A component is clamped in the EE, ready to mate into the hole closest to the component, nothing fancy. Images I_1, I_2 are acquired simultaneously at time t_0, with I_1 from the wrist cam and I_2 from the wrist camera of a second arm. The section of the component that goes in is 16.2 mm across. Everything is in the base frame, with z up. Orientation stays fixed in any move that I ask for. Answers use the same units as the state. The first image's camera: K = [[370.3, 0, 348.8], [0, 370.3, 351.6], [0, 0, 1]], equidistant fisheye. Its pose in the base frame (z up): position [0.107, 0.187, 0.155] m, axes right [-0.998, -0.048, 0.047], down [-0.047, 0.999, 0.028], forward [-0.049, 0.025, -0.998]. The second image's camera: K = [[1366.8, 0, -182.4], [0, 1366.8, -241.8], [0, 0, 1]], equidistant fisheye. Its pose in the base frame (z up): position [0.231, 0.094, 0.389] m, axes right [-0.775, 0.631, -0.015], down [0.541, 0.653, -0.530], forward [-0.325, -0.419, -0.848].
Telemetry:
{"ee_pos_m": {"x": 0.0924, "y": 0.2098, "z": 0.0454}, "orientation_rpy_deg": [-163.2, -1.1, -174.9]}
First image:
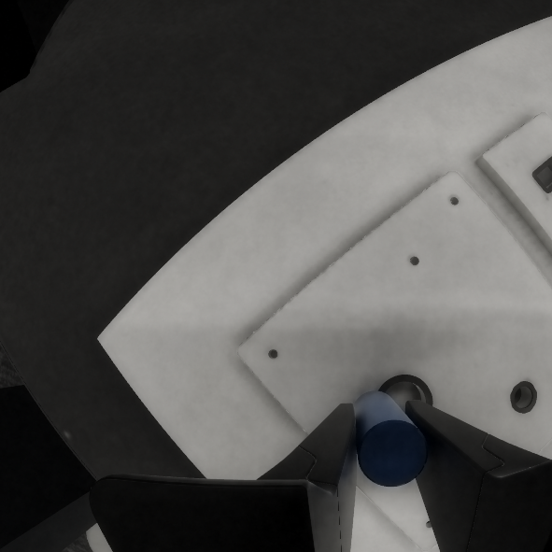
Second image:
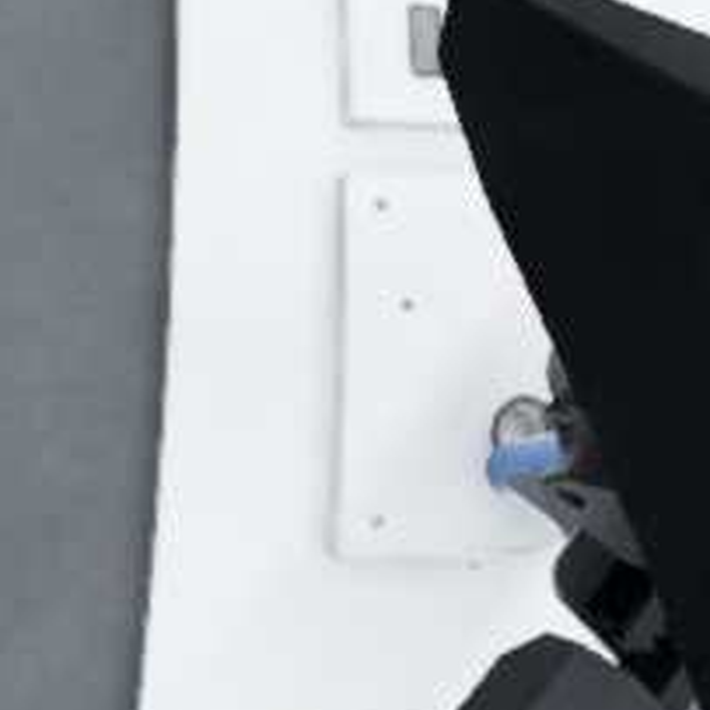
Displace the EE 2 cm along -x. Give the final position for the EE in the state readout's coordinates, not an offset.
{"x": 0.0724, "y": 0.2098, "z": 0.0454}
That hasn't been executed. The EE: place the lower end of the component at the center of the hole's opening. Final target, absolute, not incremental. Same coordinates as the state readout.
{"x": 0.0815, "y": 0.2067, "z": 0.0438}
